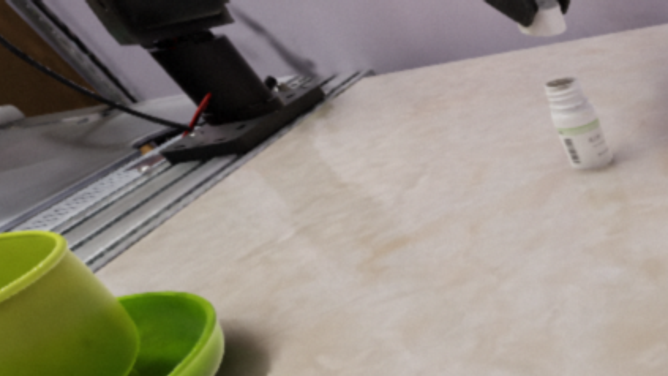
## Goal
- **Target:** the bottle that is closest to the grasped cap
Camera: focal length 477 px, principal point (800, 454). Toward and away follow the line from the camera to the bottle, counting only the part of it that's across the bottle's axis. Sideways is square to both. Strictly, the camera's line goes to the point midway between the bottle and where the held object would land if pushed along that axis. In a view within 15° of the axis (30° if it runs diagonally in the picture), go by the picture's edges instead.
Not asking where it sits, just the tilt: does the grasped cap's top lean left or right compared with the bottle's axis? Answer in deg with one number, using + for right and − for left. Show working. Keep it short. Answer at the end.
Bottom at (543, 28)
10 mm back along its center line: (536, 6)
If it were straight, that would be at (534, 6)
The difference has a component of 2.0 px right
At about 1.77 px/mm, that's 2.0 / 1.77 = 1.1 mm
Its top leans asin(1.1 / 10) = 6° that way, so its bottom points left
So: 6
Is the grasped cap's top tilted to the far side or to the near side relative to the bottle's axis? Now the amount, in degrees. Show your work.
If it were straight, the grasped cap would be seen about 83° from end-on
It's seen about 75° from end-on
Its top leans 83 - 75 = 8° to the near side, so its bottom points to the far side
So: near side, 8°
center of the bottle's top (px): (560, 81)
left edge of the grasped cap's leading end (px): (519, 30)
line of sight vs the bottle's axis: 80°
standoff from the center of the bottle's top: 26.0 mm
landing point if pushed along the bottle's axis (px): (564, 82)
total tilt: 10°
